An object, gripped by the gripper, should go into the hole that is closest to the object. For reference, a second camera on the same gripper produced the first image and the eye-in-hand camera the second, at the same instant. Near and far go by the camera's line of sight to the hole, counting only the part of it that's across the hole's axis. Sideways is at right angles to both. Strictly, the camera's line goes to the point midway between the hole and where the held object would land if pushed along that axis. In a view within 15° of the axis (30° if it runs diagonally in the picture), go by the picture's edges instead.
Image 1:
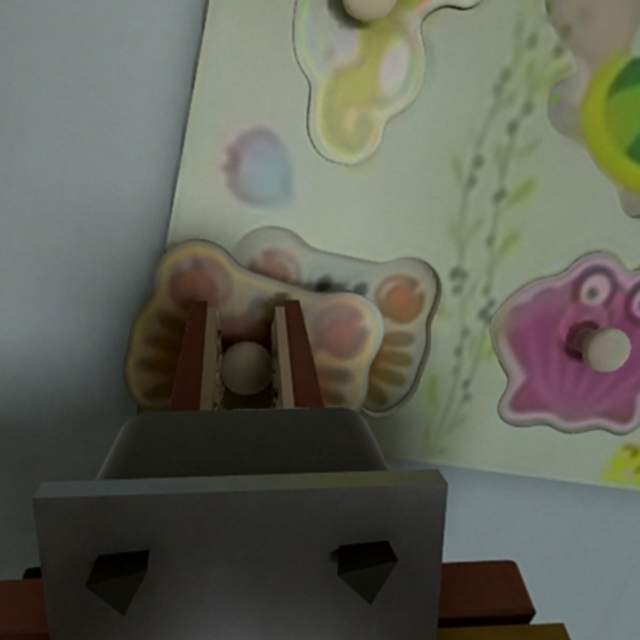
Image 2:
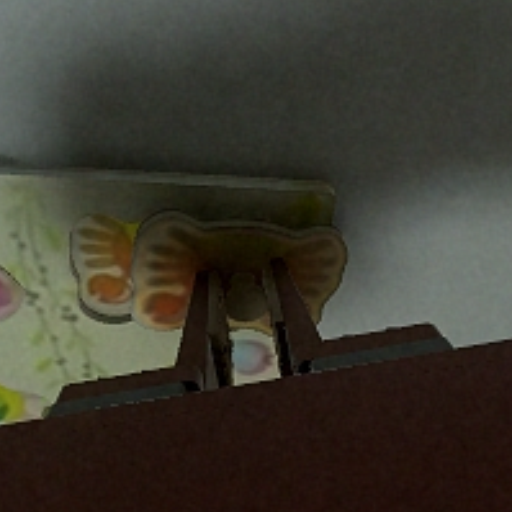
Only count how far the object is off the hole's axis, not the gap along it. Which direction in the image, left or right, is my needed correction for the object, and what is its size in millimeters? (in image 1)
Right, 19.1 mm
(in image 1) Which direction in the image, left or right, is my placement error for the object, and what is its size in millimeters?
Left, 19.1 mm
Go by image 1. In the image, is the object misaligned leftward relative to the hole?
Yes
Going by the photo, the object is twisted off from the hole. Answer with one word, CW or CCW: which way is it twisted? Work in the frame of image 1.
CW
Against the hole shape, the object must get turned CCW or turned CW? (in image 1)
CCW
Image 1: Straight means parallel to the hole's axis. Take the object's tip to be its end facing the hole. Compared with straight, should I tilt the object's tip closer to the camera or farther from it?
Closer to the camera.
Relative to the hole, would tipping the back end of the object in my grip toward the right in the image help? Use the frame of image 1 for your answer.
Yes
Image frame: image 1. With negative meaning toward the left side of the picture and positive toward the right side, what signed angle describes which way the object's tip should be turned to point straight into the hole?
-4°
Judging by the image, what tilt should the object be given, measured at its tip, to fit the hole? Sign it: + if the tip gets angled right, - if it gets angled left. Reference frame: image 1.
-4°
